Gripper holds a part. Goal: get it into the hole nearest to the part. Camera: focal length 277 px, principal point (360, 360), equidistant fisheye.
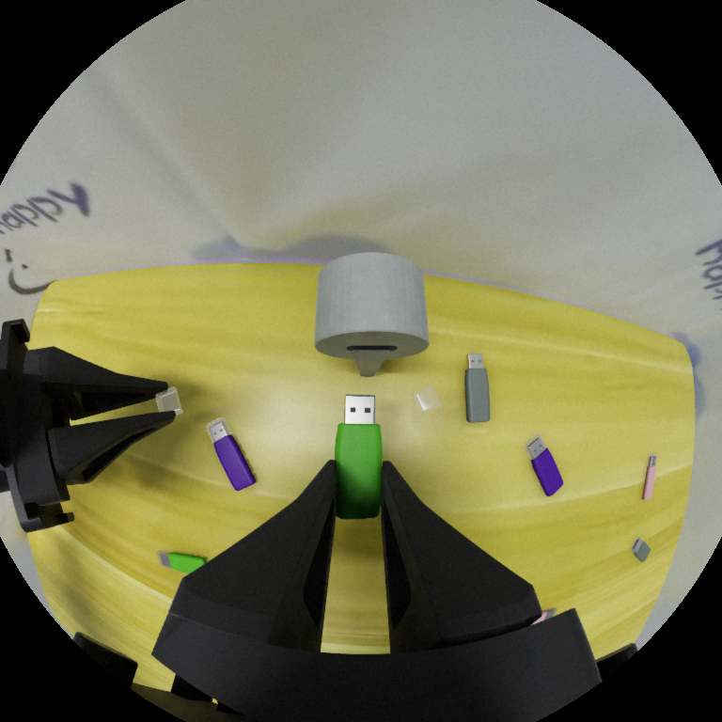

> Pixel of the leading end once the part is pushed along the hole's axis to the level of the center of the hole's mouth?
(359, 348)

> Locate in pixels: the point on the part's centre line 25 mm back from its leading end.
(358, 457)

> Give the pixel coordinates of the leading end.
(359, 395)

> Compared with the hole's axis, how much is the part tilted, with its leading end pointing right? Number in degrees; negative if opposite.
1

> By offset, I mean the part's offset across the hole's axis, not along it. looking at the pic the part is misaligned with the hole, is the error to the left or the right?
to the left

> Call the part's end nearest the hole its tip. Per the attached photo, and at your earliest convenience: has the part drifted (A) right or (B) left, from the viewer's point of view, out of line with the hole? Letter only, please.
B

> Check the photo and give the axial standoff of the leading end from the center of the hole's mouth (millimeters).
19

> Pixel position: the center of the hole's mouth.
(371, 348)

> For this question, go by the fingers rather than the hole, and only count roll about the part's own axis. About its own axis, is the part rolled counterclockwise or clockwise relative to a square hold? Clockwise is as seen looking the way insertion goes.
clockwise

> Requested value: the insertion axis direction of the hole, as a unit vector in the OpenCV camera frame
[0.00, -0.98, 0.20]
